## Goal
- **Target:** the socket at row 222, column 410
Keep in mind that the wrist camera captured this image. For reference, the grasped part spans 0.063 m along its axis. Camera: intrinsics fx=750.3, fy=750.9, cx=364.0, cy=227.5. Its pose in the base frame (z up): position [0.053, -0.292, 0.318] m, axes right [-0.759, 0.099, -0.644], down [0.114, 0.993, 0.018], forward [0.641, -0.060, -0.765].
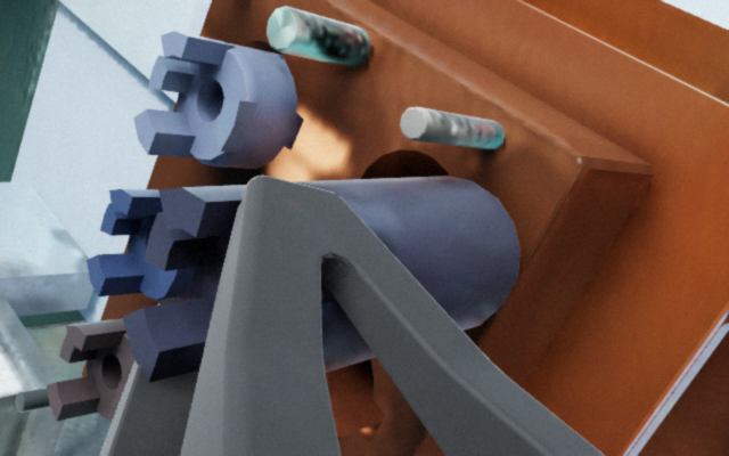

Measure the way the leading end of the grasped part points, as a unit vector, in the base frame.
[-0.04, -0.05, -1.00]
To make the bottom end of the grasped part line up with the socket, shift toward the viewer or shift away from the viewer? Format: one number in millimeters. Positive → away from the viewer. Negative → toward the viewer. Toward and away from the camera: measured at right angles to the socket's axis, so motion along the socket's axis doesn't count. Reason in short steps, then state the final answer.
Leading end at [456, 253], socket at [410, 222]
Gap along the axis ≈ 5.9 mm
Pushed straight in, it lands at [473, 252]
Its miss has a component of 61.5 px toward the viewer
Scale that way ≈ 4.07 px/mm
Offset = 61.5 / 4.07 = 15.1 mm
=> 15.1
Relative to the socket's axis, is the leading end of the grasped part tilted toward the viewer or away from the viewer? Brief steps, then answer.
If it were straight, the grasped part would be seen about 33° from end-on
It's seen about 36° from end-on
Its rear end leans 36 - 33 = 3° away from the viewer, so its leading end points toward the viewer
=> toward
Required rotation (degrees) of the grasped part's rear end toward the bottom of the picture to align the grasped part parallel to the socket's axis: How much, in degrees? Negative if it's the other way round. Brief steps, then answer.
Leading end at [456, 253]
50 mm back along its center line: [253, 288]
If it were straight, that would be at [261, 269]
The difference has a component of 19.3 px toward the bottom of the picture
At about 7.09 px/mm, that's 19.3 / 7.09 = 2.7 mm
Its rear end leans asin(2.7 / 50) = 3° that way, so its leading end points toward the top of the picture
=> -3
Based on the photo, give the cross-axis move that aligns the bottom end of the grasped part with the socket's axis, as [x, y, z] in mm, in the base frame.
[14.6, -7.7, 0.0]
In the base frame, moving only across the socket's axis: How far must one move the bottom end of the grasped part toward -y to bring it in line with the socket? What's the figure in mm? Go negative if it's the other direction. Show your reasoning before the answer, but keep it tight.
Move toward the bottom of the picture ≈ -6.7 mm, along [0.07, 1.00, 0.00]
Move away from the viewer ≈ 15.1 mm, along [1.00, -0.07, 0.00]
y: -6.7 × 1.0 + 15.1 × -0.07 = -7.8 mm
=> 7.8
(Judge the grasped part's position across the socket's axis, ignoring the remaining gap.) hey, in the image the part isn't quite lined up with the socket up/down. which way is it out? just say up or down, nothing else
down
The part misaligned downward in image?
Yes
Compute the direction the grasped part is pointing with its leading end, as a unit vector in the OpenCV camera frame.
[0.67, -0.07, 0.74]
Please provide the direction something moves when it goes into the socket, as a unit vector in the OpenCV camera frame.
[0.64, -0.02, 0.77]
